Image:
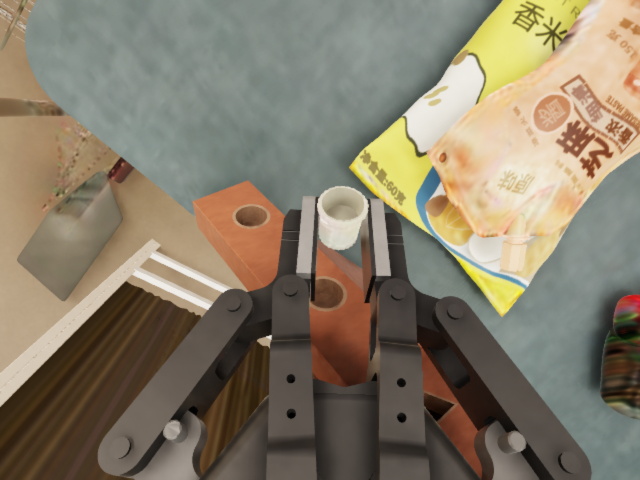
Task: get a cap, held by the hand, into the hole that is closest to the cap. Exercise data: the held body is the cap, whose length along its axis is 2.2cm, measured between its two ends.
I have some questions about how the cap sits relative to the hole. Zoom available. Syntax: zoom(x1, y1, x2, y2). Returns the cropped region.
zoom(200, 170, 420, 390)
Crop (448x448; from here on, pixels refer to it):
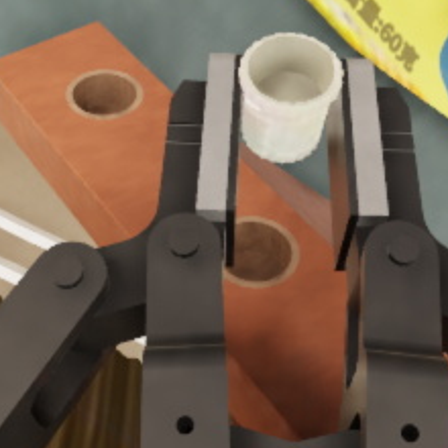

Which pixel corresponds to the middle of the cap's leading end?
(280, 135)

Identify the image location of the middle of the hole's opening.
(253, 250)

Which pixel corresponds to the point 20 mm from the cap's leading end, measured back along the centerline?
(287, 74)

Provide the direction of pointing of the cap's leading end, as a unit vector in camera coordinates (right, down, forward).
[-0.03, 0.58, 0.82]

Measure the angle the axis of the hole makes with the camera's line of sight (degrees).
38 degrees

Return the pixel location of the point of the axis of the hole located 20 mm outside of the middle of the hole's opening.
(259, 195)

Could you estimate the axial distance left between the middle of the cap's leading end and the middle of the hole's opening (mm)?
34.9 mm

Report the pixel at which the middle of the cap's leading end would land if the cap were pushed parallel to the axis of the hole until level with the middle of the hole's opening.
(267, 238)

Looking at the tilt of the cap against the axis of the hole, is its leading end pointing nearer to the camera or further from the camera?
further

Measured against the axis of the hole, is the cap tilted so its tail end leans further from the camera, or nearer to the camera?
nearer

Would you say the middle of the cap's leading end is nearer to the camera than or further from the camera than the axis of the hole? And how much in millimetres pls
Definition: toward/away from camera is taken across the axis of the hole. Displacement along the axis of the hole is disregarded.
further, 4.2 mm

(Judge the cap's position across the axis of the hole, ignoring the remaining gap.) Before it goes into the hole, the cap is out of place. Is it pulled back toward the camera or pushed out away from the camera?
Pushed out

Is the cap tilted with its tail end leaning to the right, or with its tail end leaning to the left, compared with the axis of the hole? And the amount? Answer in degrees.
left, 1 degree

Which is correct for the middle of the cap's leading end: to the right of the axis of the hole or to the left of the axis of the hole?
right

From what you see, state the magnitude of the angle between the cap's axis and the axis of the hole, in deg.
10 degrees

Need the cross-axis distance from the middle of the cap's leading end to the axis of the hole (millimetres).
5.2 mm
